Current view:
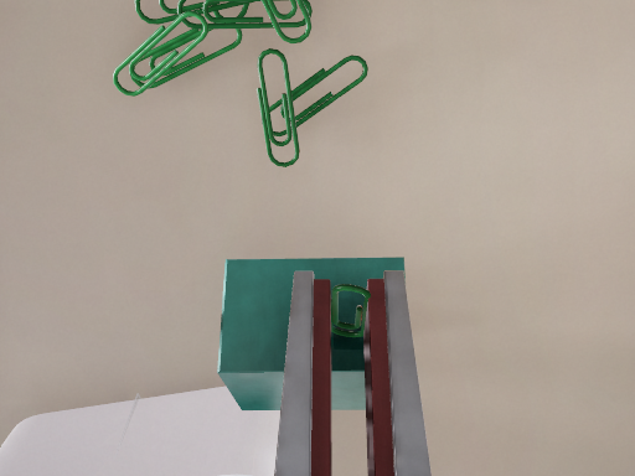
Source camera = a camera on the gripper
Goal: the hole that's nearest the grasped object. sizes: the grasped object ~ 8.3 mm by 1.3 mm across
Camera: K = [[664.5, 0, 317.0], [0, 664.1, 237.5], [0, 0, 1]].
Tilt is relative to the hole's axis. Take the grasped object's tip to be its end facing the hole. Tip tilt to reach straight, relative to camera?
1.9° toward the camera.
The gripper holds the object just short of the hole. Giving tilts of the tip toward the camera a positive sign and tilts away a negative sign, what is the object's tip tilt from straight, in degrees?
-1.9°
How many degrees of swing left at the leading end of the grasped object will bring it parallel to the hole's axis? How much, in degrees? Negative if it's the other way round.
-0.6
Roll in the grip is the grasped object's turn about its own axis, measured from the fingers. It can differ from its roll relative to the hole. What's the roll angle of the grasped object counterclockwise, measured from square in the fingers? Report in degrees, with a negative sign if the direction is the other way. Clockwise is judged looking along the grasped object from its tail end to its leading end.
-9.9
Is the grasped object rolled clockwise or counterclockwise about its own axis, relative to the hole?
Clockwise
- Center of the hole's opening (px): (356, 337)
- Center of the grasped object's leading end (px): (346, 334)
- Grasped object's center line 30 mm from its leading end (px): (348, 285)
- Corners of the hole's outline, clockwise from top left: (328, 327), (383, 326), (384, 348), (328, 349)
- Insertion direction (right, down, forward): [0.04, 0.44, 0.90]
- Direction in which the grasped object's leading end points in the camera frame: [0.03, 0.41, 0.91]
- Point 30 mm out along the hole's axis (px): (358, 285)
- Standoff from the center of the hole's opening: 2.4 mm
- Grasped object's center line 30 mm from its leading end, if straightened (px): (347, 280)
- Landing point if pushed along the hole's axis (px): (346, 338)
